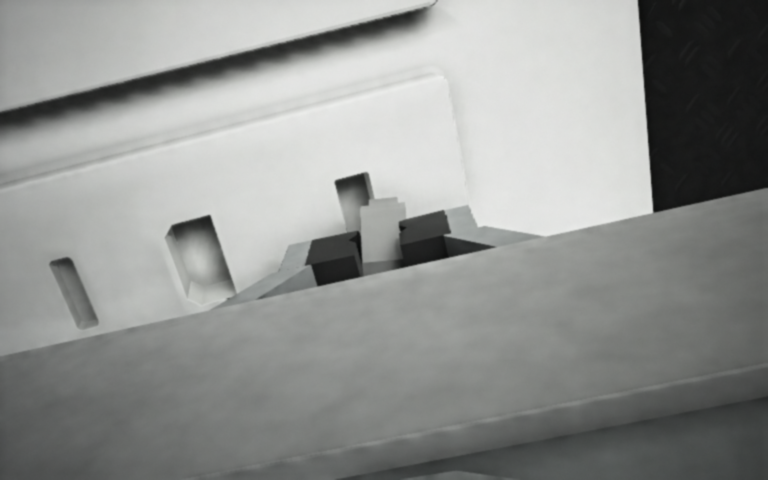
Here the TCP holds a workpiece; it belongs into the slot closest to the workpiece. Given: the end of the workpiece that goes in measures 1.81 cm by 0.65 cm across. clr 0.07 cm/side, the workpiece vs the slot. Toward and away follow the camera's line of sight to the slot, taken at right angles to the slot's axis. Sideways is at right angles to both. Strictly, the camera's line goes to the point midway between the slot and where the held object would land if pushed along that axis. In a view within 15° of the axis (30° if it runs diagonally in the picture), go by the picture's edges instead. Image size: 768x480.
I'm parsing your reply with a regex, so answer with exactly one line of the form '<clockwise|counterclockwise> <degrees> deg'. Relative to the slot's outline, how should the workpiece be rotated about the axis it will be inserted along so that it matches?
counterclockwise 7 deg
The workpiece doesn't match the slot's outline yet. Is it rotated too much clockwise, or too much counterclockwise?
It's rotated too much clockwise.
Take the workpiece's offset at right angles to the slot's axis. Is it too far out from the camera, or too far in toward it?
Too far out from the camera, 5.4 mm.
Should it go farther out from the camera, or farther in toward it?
Farther in toward the camera, 5.4 mm.
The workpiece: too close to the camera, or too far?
Too far
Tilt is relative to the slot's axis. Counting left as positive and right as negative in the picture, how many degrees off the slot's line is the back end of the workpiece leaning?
10°
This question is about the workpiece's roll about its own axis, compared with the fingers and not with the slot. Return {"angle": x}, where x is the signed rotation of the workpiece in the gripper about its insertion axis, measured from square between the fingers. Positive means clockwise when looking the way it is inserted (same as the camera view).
{"angle": 8}
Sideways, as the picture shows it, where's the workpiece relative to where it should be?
Too far right
